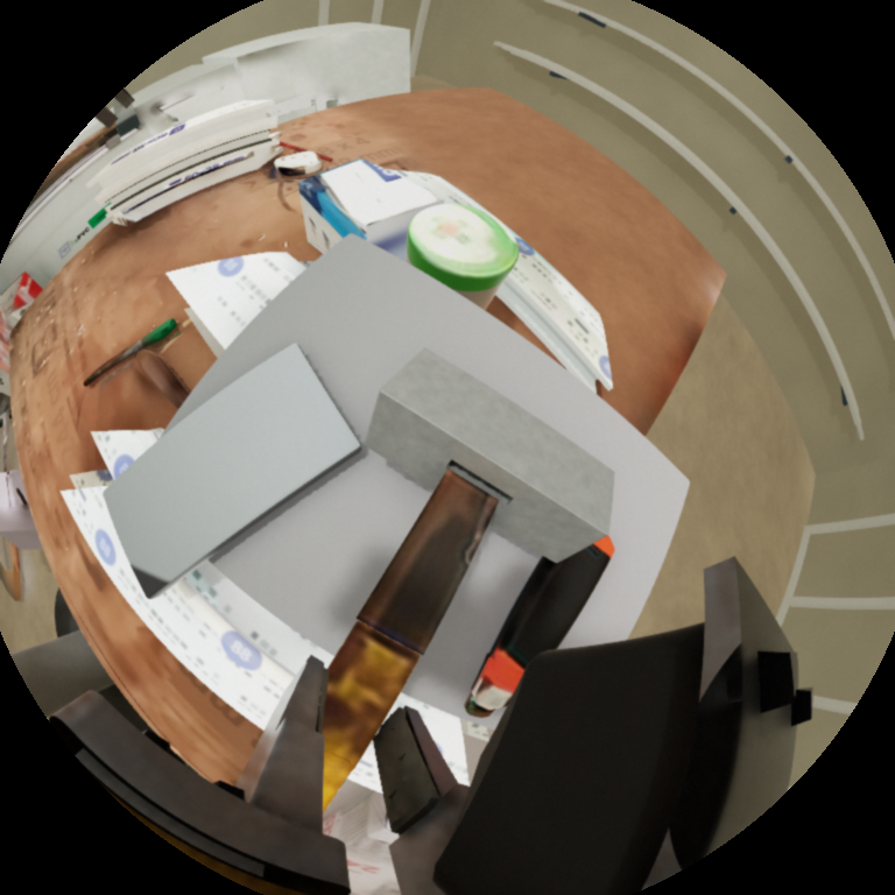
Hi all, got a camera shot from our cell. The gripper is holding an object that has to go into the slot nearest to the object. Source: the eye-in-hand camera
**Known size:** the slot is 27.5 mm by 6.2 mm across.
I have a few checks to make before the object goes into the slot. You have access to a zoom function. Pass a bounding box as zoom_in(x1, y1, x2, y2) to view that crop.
zoom_in(280, 380, 550, 650)
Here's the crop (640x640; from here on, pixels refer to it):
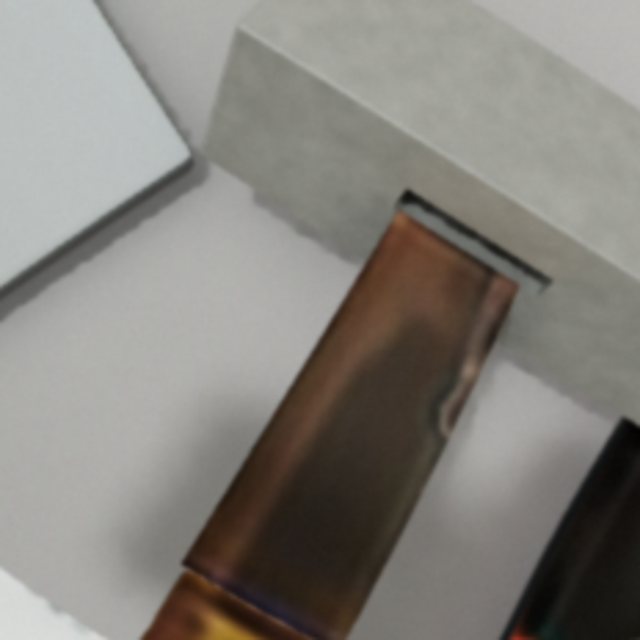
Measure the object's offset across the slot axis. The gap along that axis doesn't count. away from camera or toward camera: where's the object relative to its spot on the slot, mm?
away from camera, 2 mm
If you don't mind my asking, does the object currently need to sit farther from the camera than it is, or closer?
closer
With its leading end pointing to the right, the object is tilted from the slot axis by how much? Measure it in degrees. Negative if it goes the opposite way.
1
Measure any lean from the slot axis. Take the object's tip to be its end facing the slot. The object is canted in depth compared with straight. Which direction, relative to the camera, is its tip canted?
Toward the camera
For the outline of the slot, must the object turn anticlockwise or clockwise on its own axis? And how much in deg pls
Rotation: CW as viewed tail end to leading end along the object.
Clockwise, 1°
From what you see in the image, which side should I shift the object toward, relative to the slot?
The right
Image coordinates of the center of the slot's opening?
[473, 244]
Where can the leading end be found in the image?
[458, 249]
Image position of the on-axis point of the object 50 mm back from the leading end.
[306, 529]
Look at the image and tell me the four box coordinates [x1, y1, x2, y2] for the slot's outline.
[392, 187, 554, 298]
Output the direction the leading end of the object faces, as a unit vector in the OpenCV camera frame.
[0.43, -0.67, 0.60]
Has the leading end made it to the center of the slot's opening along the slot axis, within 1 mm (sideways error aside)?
Yes
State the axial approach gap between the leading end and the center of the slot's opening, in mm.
1 mm
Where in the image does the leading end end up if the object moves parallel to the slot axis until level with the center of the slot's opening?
[460, 245]
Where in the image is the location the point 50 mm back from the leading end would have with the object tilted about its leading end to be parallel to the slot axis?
[315, 525]
